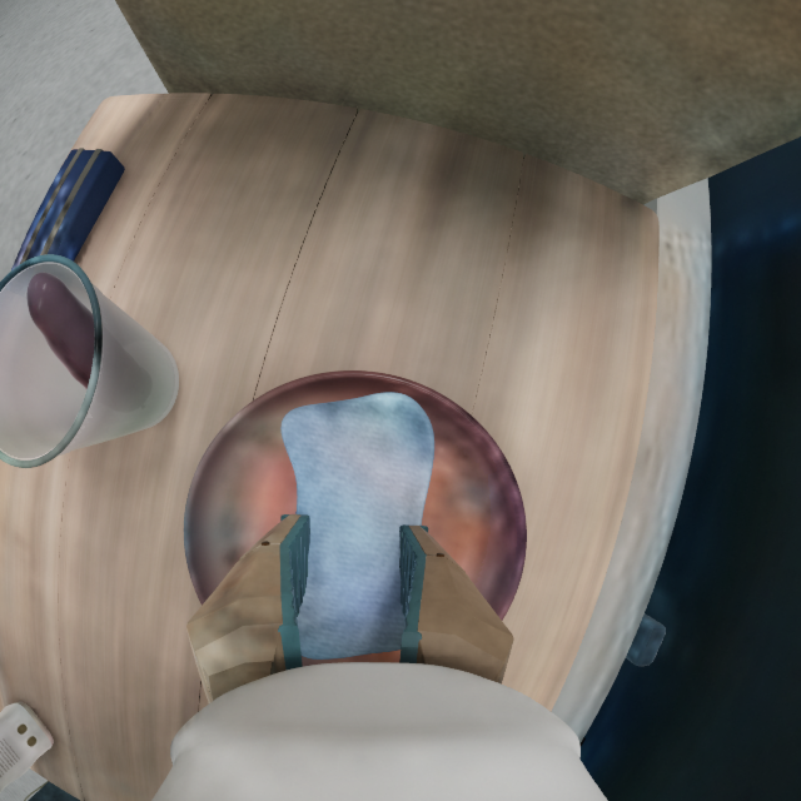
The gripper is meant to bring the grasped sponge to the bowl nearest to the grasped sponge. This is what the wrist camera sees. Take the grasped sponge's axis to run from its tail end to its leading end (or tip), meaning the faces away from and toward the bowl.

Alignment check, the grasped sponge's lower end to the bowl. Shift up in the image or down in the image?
down

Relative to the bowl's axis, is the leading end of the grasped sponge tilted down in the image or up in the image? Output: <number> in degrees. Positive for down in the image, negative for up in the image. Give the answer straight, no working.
11

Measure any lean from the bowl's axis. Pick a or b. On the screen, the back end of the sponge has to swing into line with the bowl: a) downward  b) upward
a

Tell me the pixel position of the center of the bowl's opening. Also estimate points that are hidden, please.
(353, 554)

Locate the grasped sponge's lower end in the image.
(357, 526)

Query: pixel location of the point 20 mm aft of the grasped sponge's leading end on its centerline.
(356, 528)

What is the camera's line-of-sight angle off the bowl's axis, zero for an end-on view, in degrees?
18°

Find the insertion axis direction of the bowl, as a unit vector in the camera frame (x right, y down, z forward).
[-0.09, 0.06, 0.99]

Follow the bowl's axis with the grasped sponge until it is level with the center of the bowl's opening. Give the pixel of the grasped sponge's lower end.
(358, 515)

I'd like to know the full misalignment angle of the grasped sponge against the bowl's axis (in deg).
11°
